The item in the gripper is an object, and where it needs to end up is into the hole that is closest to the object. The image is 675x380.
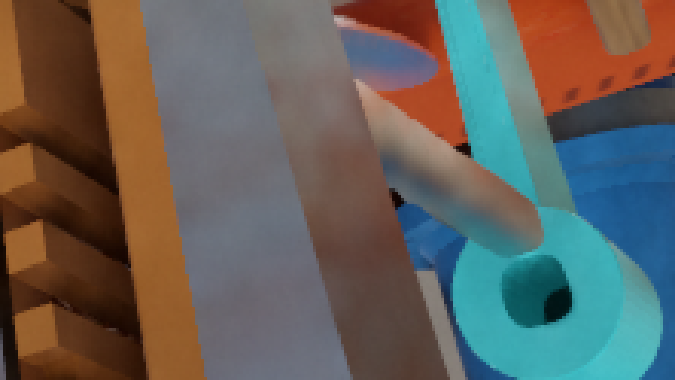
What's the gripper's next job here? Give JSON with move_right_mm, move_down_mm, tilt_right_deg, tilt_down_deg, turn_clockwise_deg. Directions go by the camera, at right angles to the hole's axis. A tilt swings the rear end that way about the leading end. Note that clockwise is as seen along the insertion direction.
{"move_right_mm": -2.7, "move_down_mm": 3.1, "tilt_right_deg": 2, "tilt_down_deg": 1, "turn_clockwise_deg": 0}

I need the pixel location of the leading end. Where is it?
[517, 229]

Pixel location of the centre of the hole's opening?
[535, 291]

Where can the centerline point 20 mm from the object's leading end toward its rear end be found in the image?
[458, 191]

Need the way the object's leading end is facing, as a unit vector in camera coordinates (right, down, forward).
[0.39, 0.31, 0.87]

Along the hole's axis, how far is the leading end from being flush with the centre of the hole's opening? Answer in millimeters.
Unclear from nearly end-on: roughly 4 to 25 mm. A look from the side would help.

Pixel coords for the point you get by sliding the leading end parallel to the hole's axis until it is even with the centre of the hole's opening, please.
[559, 260]
